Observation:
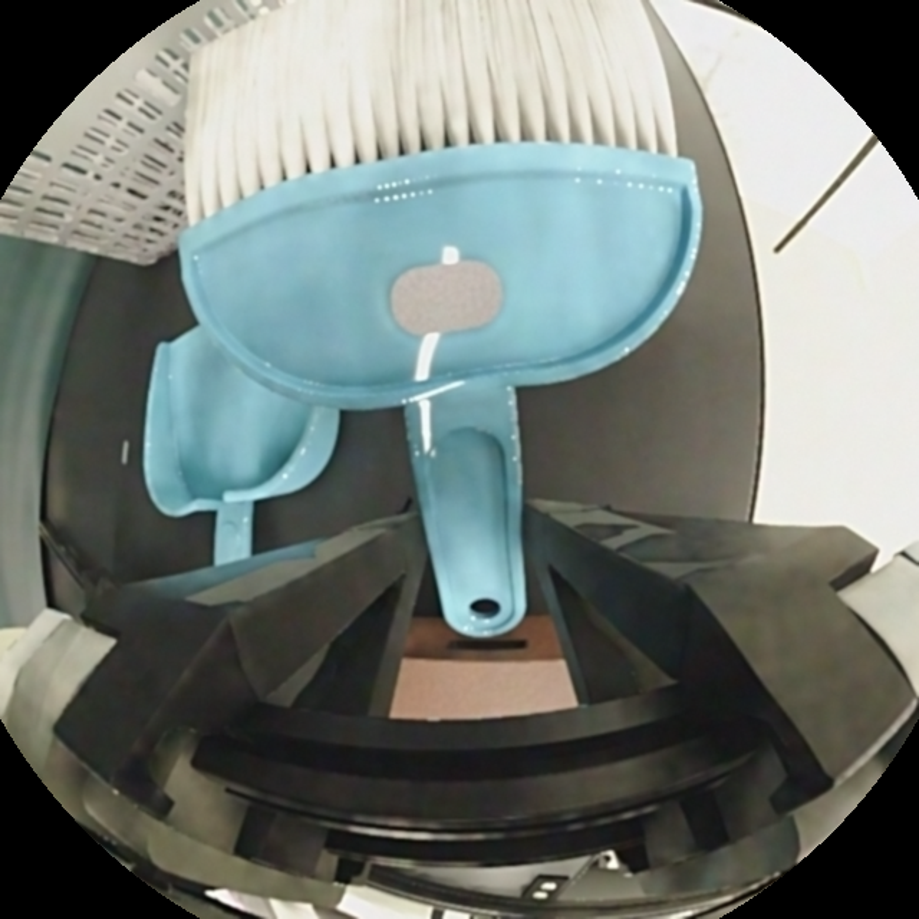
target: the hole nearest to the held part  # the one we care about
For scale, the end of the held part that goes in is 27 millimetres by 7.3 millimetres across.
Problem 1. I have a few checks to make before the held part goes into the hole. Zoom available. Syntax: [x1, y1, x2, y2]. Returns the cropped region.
[320, 370, 700, 750]
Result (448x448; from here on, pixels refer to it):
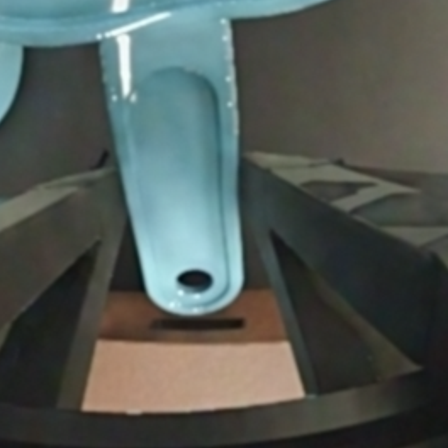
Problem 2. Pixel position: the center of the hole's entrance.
(197, 324)
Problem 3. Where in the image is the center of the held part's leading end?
(196, 306)
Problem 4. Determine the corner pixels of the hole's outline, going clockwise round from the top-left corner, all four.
(156, 318), (243, 318), (242, 329), (150, 329)
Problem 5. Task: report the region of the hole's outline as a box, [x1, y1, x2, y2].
[150, 318, 243, 329]
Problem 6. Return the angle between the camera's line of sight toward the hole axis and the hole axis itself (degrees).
64 degrees
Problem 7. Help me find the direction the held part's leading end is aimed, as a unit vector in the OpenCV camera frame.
[0.10, 0.90, 0.43]
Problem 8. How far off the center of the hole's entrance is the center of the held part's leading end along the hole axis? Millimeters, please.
7.0 mm
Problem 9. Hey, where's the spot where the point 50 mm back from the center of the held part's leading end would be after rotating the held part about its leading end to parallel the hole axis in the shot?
(184, 142)
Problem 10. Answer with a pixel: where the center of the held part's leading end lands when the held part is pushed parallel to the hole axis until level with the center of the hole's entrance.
(197, 327)
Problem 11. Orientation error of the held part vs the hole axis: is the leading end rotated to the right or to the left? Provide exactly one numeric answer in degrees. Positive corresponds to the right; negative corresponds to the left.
1
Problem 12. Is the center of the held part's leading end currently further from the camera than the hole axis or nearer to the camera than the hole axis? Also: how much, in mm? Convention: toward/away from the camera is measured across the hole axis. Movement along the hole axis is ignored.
Nearer, 1.7 mm
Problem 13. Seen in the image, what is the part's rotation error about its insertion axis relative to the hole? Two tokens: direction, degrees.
anticlockwise 9
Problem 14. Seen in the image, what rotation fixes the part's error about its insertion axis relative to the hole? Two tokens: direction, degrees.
clockwise 9
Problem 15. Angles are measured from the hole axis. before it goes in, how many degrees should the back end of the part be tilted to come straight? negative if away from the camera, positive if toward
-29°
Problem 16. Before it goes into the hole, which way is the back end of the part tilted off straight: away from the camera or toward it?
The back end is tilted 29° toward the camera.
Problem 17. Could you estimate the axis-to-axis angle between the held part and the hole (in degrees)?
29 degrees
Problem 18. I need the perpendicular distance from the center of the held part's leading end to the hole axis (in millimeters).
1.7 mm
